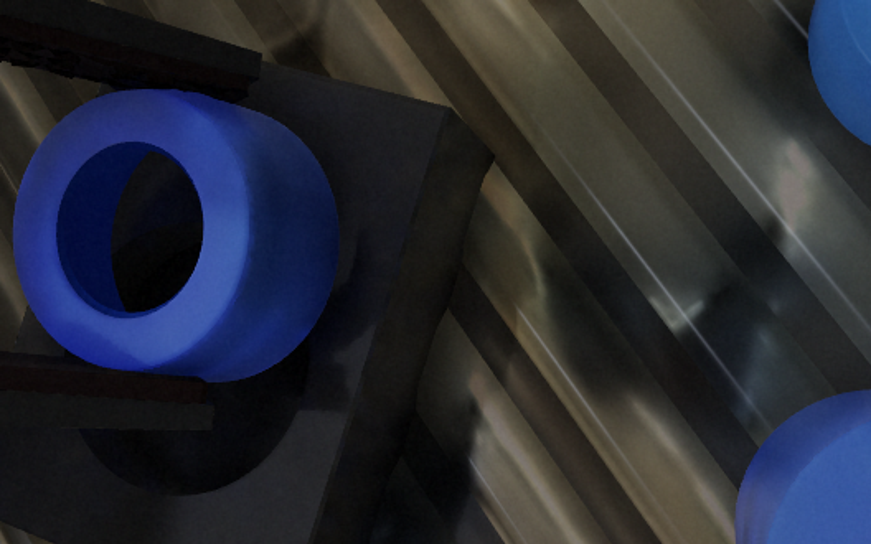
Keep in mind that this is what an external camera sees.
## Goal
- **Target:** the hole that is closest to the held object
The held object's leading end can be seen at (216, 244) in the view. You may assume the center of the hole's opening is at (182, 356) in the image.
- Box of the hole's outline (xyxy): [63, 222, 309, 496]
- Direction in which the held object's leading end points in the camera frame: [0.27, 0.01, 0.96]
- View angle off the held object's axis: 35°
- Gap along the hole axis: 3.3 mm
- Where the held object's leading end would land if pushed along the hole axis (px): (227, 248)
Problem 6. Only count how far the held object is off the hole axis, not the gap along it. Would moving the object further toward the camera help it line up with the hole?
No
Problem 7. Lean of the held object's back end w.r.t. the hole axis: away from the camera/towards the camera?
Away
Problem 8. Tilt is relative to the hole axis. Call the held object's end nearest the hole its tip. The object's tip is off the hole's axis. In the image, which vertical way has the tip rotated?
Up
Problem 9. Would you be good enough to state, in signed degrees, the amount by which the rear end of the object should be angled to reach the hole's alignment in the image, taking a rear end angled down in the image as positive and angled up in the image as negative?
-5°
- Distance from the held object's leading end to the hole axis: 19.3 mm
